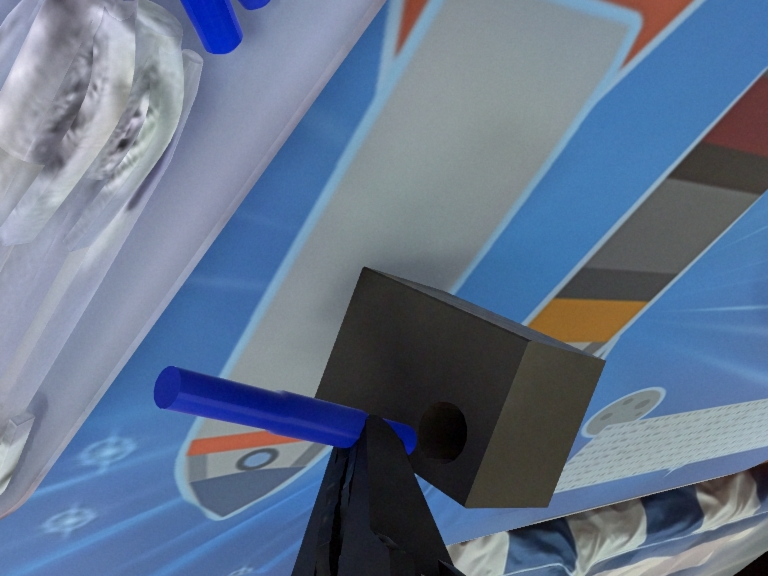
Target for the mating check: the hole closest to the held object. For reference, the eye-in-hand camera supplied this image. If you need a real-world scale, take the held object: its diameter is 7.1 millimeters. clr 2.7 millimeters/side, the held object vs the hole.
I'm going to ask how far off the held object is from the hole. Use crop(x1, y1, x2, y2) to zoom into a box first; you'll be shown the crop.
crop(280, 296, 560, 576)
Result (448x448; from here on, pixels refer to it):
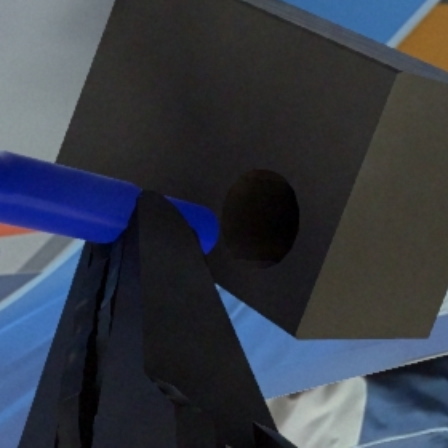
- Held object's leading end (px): (204, 232)
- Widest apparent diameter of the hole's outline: 101 px
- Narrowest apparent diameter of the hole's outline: 78 px
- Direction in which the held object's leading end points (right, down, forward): [0.63, 0.28, 0.73]
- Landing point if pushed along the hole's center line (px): (257, 237)

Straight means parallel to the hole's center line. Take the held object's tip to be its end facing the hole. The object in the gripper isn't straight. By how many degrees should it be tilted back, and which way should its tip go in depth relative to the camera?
3°, tip toward the camera

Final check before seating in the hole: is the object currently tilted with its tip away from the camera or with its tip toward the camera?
It is tilted with its tip 3° away from the camera.

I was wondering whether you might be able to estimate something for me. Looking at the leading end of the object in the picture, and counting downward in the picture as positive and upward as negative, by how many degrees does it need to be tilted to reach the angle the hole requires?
-5°

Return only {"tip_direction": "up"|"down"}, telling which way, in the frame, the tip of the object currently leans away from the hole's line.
{"tip_direction": "down"}
